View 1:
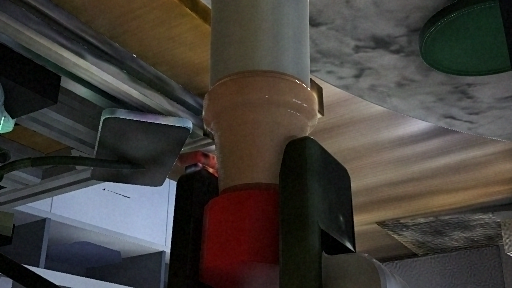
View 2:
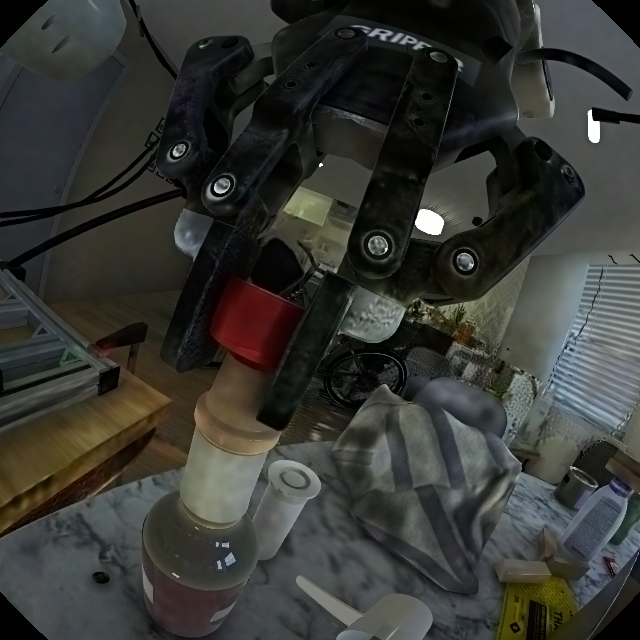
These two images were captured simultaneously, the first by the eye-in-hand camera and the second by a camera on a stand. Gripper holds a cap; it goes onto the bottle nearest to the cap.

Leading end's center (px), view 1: (257, 213)
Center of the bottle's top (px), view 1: (259, 196)
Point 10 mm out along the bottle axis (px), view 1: (259, 241)
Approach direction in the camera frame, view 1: [0.01, -0.92, 0.40]
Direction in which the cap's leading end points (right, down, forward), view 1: [0.03, -0.87, 0.50]
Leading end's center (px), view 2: (251, 348)
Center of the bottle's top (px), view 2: (259, 358)
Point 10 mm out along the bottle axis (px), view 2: (272, 324)
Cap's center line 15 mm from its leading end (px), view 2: (274, 295)
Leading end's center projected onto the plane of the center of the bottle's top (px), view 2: (248, 357)
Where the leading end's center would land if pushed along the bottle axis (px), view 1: (257, 201)
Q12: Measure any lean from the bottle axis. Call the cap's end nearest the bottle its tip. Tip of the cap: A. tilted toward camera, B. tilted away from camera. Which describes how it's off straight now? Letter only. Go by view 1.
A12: B
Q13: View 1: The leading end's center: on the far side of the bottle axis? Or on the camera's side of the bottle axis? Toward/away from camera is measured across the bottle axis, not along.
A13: Far side
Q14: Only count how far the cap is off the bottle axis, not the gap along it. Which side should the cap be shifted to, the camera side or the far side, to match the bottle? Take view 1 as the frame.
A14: The camera side, 4 mm.
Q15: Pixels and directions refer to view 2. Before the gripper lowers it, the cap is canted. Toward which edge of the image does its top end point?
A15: Right
